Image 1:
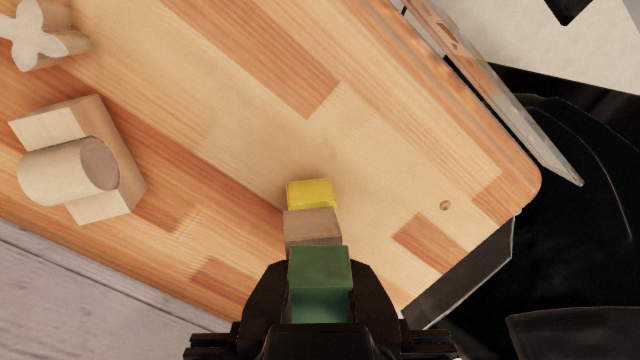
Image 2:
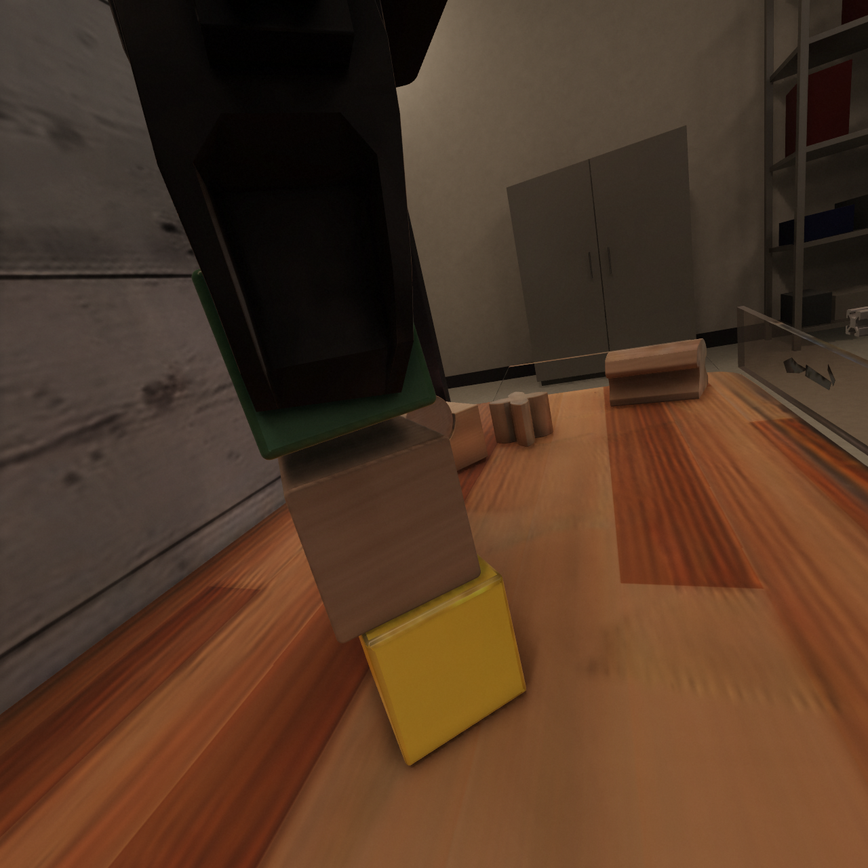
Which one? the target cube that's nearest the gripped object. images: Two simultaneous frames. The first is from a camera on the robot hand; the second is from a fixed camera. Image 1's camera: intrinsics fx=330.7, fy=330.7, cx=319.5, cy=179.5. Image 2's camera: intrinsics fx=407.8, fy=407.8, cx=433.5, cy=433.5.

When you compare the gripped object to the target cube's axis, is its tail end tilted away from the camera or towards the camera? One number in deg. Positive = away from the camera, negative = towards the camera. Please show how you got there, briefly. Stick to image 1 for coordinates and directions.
Leading end at (319, 266)
20 mm back along its center line: (319, 296)
If it were straight, that would be at (325, 295)
The difference has a component of 0.4 px away from the camera
At about 1.57 px/mm, that's 0.4 / 1.57 = 0.3 mm
Its tail end leans asin(0.3 / 20) = 1° that way, so its leading end points towards the camera
Answer: +1
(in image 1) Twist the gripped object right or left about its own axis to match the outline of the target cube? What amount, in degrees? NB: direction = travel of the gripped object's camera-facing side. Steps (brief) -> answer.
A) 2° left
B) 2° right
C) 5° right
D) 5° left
Across its leading end, its midline runs from (291, 266) to (347, 266)
Matched to the target cube, that would run from (291, 267) to (347, 265)
So it's rolled about 2° right
Answer: A
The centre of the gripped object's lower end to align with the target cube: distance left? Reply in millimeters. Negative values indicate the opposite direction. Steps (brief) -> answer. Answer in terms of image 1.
Leading end at (319, 266), target cube at (315, 261)
Gap along the axis ≈ 4.0 mm
Pushed straight on, it lands at (318, 261)
Its miss has a component of 3.6 px right
Scale that way ≈ 1.9 px/mm
Offset = 3.6 / 1.9 = 1.9 mm
Answer: +1.9
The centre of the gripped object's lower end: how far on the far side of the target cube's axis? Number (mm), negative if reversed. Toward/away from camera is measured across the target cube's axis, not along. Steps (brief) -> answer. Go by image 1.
Image 1: leading end at (319, 266), target cube at (315, 261)
Image 2: leading end at (346, 426), target cube at (352, 443)
Let g be the gap along the axis, d the offset away from image 1's camera, and s the offset to the right in image 1
s ≈ 1.9 mm
In image 1 it looks 3.1 mm out along the axis: 0.65 g + 0.76 d - 0.01 s = 3.1
In image 2 it looks 3.4 mm out along the axis: 0.97 g - 0.06 d - 0.24 s = 3.4
Solving: g = 4.0 mm, d = 0.7 mm
Answer: +0.7
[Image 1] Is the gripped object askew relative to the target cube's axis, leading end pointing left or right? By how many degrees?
right, 7°
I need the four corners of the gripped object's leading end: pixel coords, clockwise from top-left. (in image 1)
(290, 244), (348, 244), (346, 286), (293, 287)
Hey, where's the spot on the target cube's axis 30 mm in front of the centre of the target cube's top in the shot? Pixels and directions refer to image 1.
(322, 305)
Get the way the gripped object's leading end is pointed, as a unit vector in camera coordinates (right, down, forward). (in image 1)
[0.00, -0.47, 0.88]
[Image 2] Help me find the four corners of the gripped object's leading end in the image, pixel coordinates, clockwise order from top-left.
(272, 444), (399, 402), (441, 402), (263, 464)
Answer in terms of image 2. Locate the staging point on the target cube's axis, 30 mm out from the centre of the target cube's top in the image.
(305, 285)
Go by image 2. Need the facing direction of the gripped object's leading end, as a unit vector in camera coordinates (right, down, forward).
[0.29, 0.94, 0.17]
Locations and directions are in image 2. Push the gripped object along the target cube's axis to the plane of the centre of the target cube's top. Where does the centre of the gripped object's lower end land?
(352, 446)
